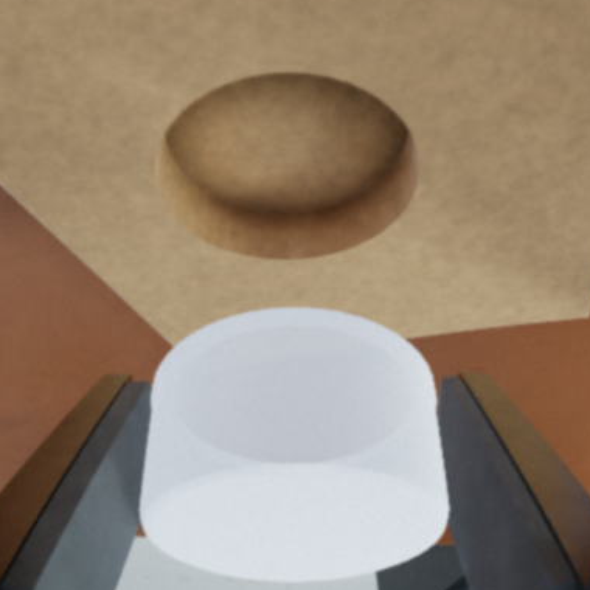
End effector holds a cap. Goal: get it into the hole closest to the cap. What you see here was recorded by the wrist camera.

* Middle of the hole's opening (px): x=287, y=179
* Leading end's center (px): x=293, y=406
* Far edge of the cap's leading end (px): x=294, y=472
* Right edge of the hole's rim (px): x=418, y=182
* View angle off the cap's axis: 55 degrees
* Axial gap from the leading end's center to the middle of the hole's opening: 34.1 mm
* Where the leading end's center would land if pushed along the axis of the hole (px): x=290, y=227
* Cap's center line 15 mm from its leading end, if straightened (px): x=295, y=508
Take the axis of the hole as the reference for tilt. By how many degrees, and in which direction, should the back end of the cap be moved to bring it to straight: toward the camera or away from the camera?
11°, away from the camera
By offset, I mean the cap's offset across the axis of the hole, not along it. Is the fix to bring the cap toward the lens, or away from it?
Toward the lens, 11.5 mm.
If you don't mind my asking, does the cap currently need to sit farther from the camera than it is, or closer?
closer
